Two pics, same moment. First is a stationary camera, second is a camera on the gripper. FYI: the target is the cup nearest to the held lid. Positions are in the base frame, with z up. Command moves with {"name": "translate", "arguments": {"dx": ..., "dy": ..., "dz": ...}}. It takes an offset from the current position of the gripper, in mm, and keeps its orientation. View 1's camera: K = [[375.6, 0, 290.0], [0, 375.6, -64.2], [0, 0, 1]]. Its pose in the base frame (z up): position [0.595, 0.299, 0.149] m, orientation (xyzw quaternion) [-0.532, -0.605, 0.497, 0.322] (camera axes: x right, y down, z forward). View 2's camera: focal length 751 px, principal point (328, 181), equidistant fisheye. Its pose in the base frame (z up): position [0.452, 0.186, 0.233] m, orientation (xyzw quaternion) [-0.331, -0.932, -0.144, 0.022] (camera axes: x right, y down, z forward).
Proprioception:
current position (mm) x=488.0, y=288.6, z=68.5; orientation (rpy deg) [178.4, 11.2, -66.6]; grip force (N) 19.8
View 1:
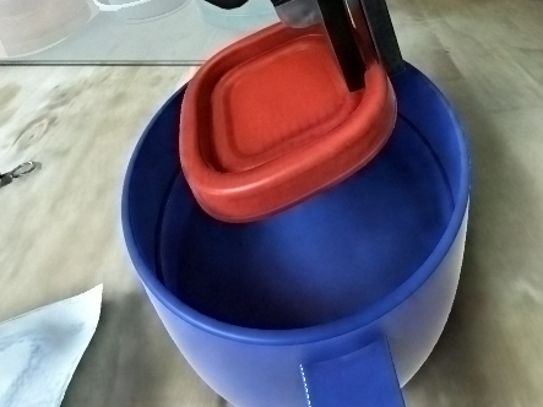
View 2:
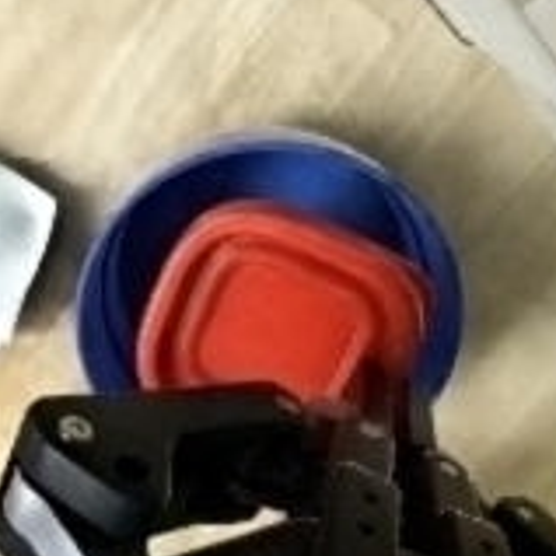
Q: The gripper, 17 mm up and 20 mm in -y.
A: {"name": "translate", "arguments": {"dx": 0.0, "dy": -20.0, "dz": 17.0}}
